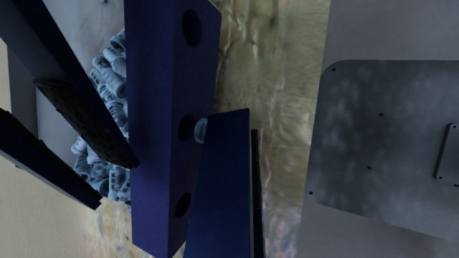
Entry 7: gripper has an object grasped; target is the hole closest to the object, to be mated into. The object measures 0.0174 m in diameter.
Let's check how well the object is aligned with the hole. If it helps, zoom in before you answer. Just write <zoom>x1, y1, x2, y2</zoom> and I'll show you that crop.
<zoom>130, 80, 230, 180</zoom>
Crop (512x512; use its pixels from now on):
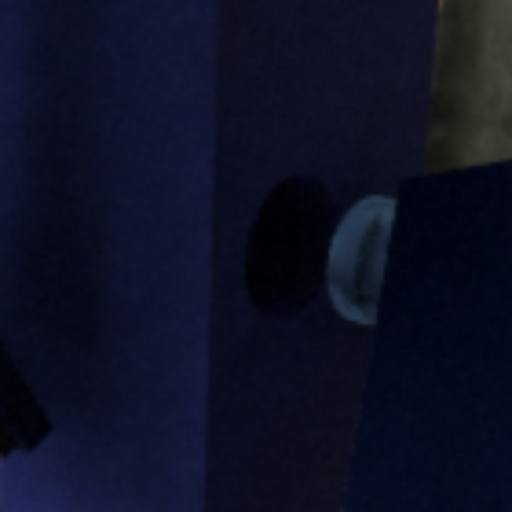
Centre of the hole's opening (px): (294, 247)
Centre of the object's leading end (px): (366, 258)
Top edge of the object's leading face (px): (380, 196)
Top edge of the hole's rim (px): (312, 175)
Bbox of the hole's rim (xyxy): [245, 173, 336, 320]
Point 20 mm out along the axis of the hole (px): (433, 281)
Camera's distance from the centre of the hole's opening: 11.4 cm
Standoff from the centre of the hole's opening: 3 mm
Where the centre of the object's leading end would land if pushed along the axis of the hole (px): (347, 253)

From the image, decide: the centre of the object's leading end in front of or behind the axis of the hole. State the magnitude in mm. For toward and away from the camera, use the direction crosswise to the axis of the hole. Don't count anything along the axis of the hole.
13 mm behind

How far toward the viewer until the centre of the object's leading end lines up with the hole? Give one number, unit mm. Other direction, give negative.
13

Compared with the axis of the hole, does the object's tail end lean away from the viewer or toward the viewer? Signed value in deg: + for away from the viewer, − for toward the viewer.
-5.2

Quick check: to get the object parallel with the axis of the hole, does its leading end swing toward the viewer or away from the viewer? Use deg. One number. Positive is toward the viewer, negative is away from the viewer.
5.2
